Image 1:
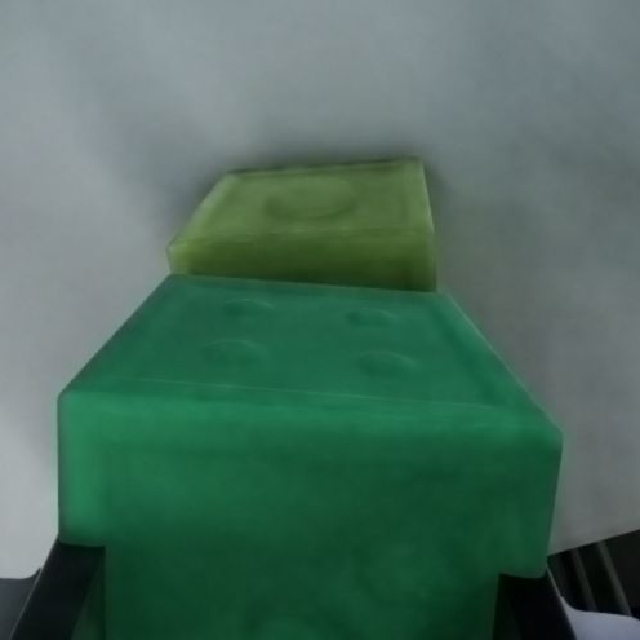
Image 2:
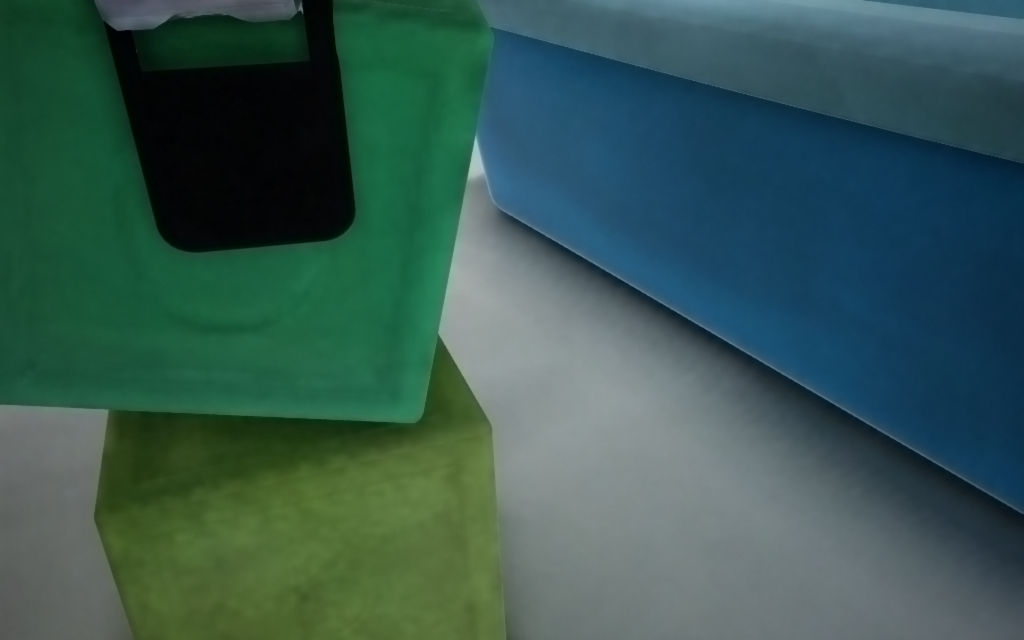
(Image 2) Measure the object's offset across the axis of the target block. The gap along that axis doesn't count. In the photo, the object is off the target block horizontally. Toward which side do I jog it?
The right side
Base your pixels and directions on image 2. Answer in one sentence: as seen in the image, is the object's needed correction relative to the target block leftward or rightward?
Its needed correction is rightward.
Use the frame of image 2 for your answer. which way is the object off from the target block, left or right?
left
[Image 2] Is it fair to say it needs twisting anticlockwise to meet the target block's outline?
Yes
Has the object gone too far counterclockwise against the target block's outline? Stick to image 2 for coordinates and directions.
No
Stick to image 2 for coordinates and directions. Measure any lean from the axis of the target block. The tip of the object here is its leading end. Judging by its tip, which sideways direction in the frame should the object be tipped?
Right
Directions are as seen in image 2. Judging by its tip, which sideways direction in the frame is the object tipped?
Left
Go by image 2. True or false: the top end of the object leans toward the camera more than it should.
True
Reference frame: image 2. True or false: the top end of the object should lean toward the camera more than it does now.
False
